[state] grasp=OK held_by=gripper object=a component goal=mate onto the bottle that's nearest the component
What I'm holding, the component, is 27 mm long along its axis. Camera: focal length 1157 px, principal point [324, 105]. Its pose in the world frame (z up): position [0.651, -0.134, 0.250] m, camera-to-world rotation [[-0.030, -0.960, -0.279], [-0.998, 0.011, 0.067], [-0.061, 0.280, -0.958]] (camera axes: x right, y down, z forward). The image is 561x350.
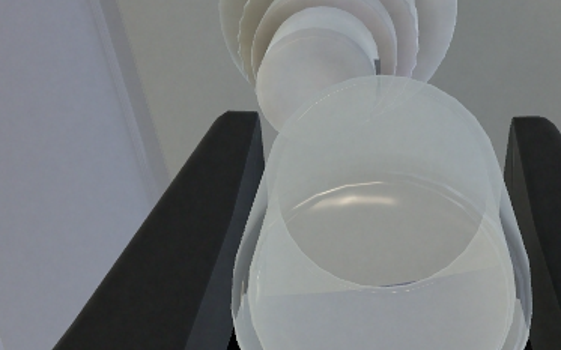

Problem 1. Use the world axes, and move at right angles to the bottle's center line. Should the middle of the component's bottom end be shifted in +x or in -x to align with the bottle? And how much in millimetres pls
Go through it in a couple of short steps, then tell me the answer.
Move right ≈ -8.0 mm, along [-0.16, -0.99, 0.00]
Move away from the camera ≈ -1.4 mm, along [-0.99, 0.16, 0.00]
x: -8.0 × -0.16 + -1.4 × -0.99 = 2.7 mm
Answer: +x, 2.7 mm
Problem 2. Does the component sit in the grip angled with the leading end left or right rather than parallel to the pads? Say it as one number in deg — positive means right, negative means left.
0
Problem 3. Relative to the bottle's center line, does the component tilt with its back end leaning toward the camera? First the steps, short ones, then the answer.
If it were straight, the component would be seen about 20° from end-on
It's seen about 19° from end-on
Its back end leans 20 - 19 = 1° toward the camera, so its leading end points away from the camera
Answer: Yes
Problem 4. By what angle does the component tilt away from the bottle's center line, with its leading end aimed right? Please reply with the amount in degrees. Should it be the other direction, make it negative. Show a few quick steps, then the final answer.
Leading end at [382, 187]
20 mm back along its center line: [381, 273]
If it were straight, that would be at [378, 280]
The difference has a component of 1.7 px right
At about 13.35 px/mm, that's 1.7 / 13.35 = 0.1 mm
Its back end leans asin(0.1 / 20) = 0° that way
Answer: 0
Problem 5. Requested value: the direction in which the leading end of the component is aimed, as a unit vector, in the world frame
[-0.03, 0.01, -1.00]
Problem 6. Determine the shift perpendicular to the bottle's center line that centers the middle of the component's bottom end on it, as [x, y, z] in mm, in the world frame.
[2.7, 7.7, 0.0]
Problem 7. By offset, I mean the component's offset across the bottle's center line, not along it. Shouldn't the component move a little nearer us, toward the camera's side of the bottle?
Yes
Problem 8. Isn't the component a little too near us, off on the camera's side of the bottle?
No
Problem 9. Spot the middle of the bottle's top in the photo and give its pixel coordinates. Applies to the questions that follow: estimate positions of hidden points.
[315, 90]
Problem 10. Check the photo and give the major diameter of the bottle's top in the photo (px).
122 px
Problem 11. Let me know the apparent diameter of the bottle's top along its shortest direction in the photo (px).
116 px
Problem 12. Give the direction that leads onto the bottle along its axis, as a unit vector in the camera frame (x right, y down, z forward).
[0.06, -0.28, 0.96]
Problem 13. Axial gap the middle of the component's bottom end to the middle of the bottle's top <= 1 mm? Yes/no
No
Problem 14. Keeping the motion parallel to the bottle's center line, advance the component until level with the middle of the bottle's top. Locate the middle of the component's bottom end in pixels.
[385, 112]
